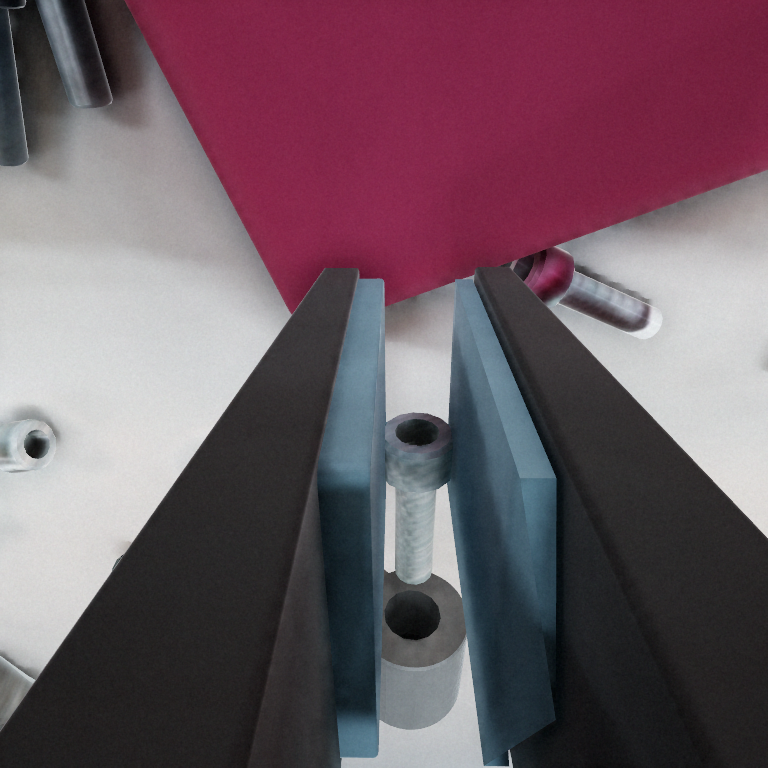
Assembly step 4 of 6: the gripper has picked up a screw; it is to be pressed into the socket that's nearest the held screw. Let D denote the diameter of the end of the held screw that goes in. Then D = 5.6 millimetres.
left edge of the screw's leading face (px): (394, 569)
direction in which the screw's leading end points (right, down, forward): [0.01, 0.85, 0.53]
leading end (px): (413, 571)
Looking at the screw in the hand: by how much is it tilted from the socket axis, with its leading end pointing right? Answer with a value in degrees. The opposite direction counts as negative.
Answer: 1
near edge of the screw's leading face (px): (412, 586)
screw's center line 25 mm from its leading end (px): (417, 438)
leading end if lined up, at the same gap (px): (413, 599)
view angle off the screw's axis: 39 degrees
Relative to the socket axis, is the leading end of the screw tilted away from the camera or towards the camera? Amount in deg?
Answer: 0 degrees
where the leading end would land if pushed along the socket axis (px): (412, 585)
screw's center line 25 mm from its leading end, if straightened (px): (421, 438)
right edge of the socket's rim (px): (440, 616)
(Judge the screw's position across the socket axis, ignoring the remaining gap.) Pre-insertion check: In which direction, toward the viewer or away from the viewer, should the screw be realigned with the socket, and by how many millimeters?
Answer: Toward the viewer, 4.9 mm
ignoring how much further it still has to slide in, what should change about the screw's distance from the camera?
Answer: make it closer
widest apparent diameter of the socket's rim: 56 px
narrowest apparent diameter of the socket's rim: 49 px
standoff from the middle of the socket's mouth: 0.33 cm
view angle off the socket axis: 35 degrees
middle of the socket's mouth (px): (412, 614)
